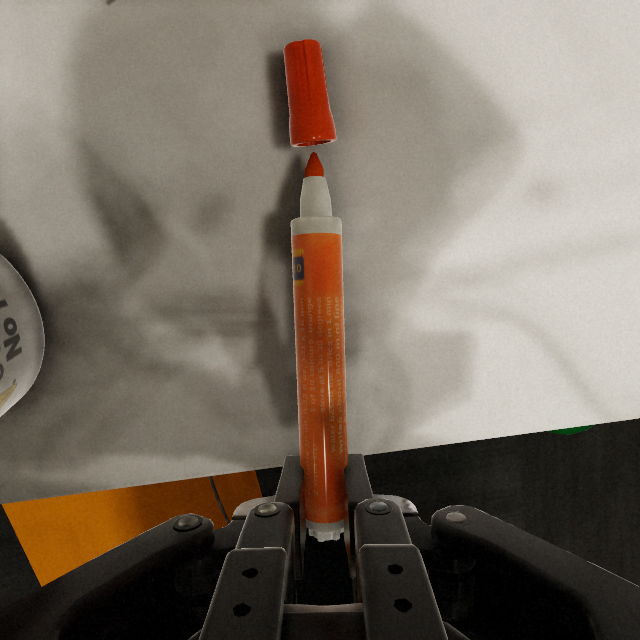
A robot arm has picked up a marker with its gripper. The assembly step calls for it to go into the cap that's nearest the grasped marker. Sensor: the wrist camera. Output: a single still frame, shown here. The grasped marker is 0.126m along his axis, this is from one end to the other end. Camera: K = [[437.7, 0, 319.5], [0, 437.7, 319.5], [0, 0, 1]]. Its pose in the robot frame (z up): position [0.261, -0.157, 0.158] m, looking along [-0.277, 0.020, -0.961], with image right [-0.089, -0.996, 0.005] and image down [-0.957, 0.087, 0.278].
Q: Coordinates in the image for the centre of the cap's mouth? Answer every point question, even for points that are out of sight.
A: [313, 143]

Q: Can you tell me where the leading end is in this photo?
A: [313, 151]

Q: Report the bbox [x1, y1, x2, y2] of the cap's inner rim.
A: [296, 140, 331, 146]

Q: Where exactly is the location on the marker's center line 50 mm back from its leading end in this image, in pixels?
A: [318, 307]

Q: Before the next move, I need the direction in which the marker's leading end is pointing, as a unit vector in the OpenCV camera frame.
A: [-0.03, -1.00, -0.05]

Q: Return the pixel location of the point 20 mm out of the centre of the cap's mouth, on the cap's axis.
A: [321, 207]

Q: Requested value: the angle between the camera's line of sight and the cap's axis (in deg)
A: 84.3°

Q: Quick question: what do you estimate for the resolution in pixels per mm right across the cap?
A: 3.1

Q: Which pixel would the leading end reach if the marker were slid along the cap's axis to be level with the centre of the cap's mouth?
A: [312, 143]

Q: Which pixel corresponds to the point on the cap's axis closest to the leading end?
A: [314, 151]

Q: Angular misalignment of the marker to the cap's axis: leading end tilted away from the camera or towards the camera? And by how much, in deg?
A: away, 13.4°

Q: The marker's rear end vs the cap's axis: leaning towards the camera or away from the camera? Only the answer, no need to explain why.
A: towards

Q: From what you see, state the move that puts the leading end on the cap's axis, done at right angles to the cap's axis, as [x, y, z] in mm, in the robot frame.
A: [0.0, -0.4, -0.1]

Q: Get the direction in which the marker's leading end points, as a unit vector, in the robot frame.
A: [0.97, -0.05, -0.23]

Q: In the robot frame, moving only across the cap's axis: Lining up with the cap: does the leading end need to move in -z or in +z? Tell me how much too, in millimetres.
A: Unclear from this view: somewhere between 10 mm -z and 3 mm +z. I'd look again from closer, or from another side.

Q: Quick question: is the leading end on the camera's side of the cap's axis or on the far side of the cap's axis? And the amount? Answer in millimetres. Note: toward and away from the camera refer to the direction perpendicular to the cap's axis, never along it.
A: Can't tell exactly from this view: somewhere between 3 mm to the camera's side and 10 mm to the far side. A closer look or another angle would help.

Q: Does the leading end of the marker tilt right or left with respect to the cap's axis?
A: right

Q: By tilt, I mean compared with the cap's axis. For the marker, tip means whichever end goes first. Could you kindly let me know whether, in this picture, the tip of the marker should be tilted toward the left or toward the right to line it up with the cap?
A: The tip should be tilted toward the left.

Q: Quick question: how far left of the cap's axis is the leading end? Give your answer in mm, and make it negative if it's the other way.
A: 0

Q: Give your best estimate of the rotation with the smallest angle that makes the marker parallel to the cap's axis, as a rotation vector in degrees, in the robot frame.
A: [0, -13, 5]

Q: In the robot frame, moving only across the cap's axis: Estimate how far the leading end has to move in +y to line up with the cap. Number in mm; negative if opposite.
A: 0
